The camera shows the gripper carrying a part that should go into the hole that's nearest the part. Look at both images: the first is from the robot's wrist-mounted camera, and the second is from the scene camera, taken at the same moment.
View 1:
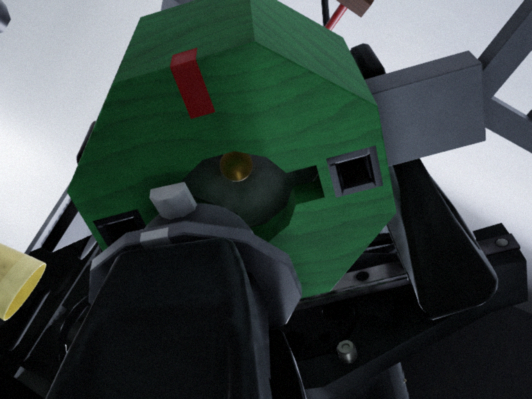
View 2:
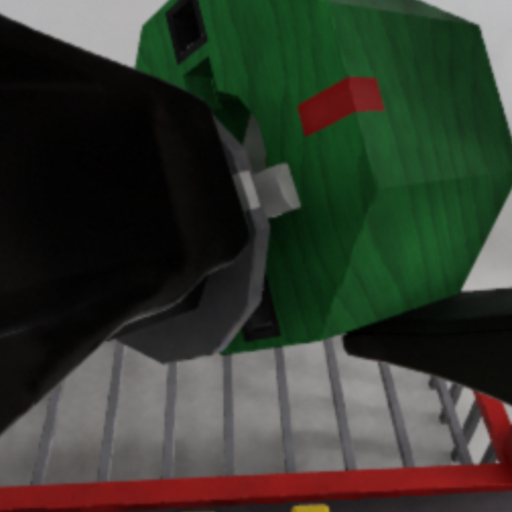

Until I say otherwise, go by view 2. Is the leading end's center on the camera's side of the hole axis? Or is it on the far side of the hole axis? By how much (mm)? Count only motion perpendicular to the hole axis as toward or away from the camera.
camera's side, 4 mm

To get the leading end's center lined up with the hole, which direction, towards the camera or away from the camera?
away
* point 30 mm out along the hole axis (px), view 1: (240, 305)

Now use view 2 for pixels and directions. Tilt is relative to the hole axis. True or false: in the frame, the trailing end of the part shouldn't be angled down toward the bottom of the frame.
True

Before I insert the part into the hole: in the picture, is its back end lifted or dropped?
Dropped

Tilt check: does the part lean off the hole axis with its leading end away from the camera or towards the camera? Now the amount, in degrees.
away, 12°

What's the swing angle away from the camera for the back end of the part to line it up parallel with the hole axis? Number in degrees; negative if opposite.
12
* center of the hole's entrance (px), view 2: (220, 164)
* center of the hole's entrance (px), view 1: (238, 203)
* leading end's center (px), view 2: (217, 215)
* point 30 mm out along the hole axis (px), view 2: (54, 177)
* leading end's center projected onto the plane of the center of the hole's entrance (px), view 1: (200, 221)
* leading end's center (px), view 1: (199, 235)
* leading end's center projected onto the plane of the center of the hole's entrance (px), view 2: (240, 211)
